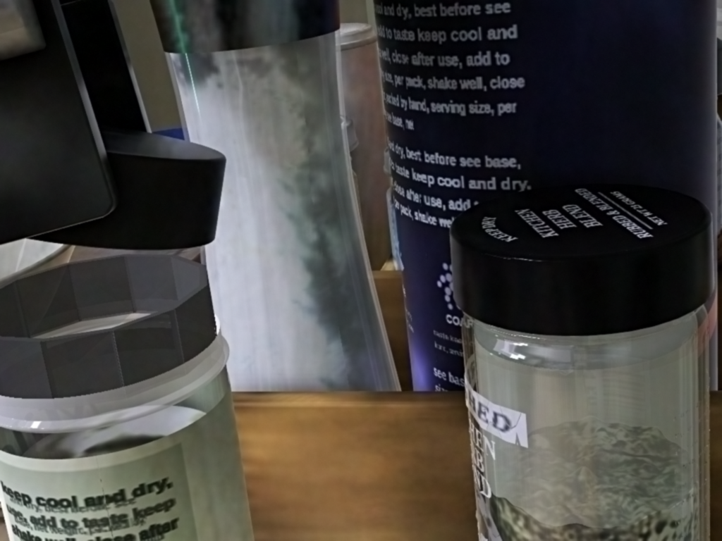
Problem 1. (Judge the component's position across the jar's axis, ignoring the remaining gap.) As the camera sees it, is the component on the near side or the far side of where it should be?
the far side
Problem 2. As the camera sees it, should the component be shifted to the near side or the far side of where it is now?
the near side
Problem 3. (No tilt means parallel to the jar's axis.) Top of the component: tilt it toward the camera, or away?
Toward
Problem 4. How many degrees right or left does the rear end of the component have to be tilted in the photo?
18° left.
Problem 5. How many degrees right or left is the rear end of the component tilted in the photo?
18° right.
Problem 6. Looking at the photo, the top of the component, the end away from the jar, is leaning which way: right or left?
right
